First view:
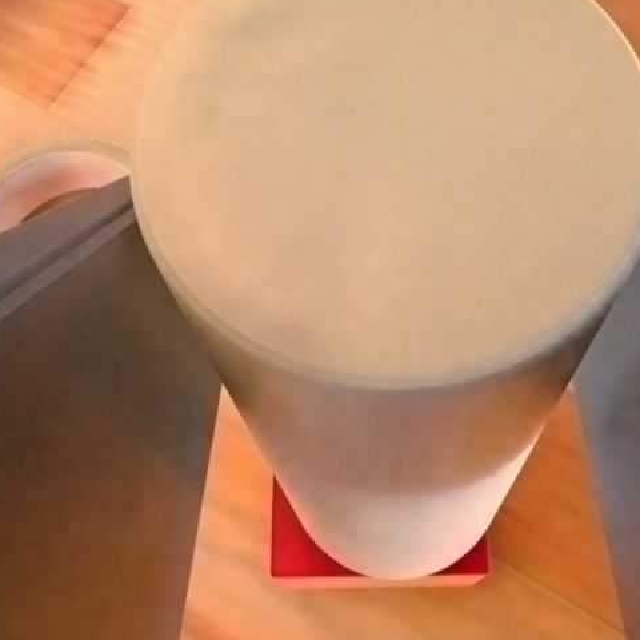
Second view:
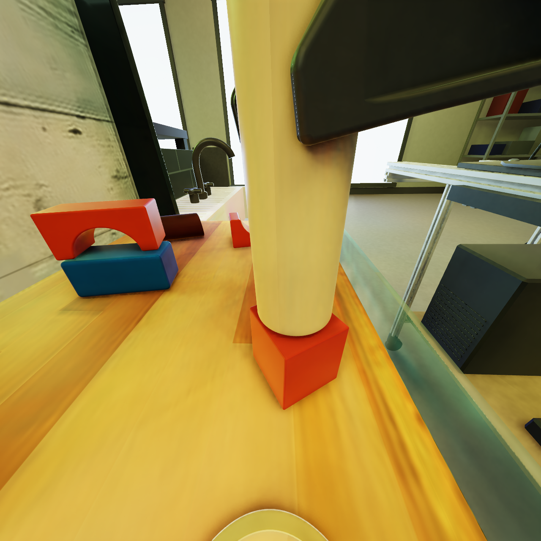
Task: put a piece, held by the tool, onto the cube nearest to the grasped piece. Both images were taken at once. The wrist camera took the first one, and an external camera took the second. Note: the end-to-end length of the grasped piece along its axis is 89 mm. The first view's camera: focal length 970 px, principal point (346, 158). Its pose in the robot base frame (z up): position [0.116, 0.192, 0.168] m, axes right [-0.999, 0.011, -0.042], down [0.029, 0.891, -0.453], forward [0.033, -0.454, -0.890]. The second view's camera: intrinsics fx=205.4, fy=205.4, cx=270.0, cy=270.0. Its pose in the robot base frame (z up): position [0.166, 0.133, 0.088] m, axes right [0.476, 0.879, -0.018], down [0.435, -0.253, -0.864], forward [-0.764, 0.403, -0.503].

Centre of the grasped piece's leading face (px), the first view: (394, 463)
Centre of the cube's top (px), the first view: (377, 464)
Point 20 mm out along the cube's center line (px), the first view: (374, 434)
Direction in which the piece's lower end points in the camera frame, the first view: [0.04, 0.48, 0.88]
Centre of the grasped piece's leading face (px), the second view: (293, 308)
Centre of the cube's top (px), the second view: (296, 316)
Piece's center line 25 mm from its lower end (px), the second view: (295, 252)
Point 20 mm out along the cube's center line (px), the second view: (299, 272)
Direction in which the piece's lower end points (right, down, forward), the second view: [0.04, 0.86, 0.52]
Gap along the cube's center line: 2.0 mm
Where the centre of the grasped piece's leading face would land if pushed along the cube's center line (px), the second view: (293, 312)
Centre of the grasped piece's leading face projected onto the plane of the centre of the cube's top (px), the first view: (394, 466)
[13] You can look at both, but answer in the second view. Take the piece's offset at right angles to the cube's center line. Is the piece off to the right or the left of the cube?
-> It's off to the left.
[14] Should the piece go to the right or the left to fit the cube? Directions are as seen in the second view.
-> It should go to the right.
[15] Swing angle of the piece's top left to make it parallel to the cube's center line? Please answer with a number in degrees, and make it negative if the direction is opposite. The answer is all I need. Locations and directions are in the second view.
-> -1
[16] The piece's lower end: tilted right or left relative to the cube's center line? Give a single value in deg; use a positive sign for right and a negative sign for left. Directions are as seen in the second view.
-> +1
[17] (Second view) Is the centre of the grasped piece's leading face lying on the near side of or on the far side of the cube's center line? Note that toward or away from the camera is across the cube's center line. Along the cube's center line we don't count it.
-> Far side
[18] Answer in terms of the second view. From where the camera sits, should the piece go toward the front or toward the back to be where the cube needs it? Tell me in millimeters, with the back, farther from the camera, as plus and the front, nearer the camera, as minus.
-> -2.0 mm
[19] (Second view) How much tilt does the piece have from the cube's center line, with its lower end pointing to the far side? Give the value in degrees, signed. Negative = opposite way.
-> +1
